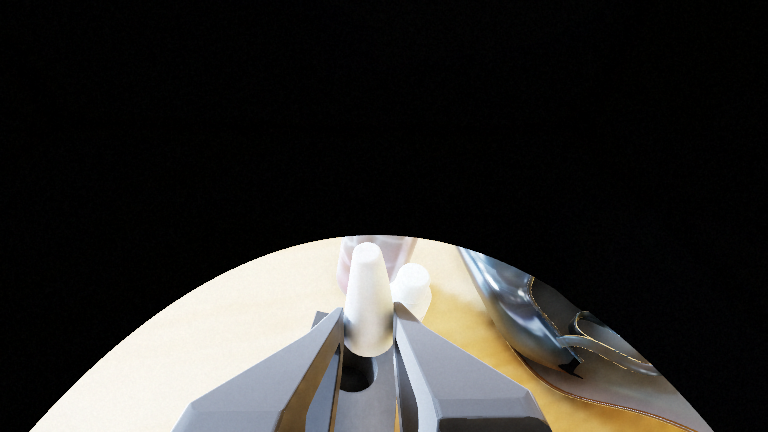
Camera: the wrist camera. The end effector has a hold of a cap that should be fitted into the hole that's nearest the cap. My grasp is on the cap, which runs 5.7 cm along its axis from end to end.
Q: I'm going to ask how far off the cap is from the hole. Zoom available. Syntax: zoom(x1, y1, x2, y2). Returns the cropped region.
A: zoom(210, 170, 470, 430)
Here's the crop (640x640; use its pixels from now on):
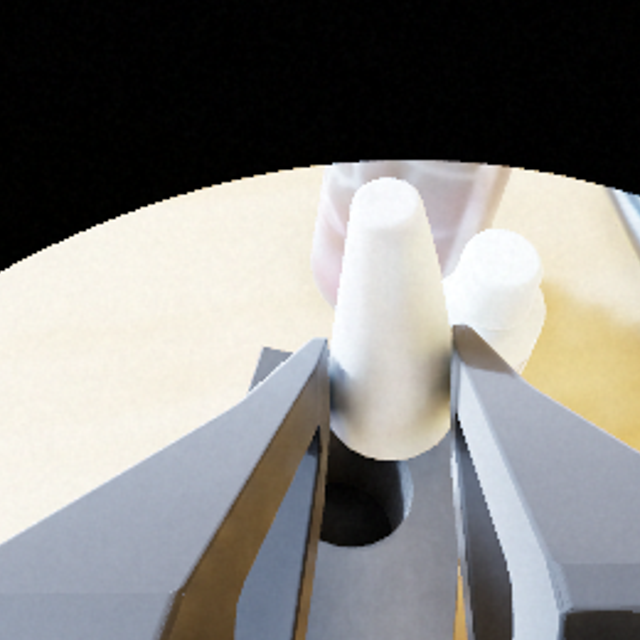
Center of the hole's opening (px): (350, 484)
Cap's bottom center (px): (391, 399)
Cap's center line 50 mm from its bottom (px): (387, 231)
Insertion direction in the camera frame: [-0.19, 0.76, 0.62]
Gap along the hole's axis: 0.0227 m
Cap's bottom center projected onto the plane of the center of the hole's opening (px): (372, 461)

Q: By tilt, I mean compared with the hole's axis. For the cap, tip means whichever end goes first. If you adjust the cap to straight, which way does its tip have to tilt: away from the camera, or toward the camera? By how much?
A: Toward the camera, 8 degrees

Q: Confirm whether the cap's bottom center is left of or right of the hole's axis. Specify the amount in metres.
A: Right, 0.0029 m

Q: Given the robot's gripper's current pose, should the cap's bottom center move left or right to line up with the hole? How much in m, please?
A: Left, 0.0029 m

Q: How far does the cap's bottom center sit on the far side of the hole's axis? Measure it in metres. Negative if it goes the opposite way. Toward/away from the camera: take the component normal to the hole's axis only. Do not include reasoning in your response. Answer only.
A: 0.0055

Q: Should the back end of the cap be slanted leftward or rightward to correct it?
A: It should be slanted rightward.
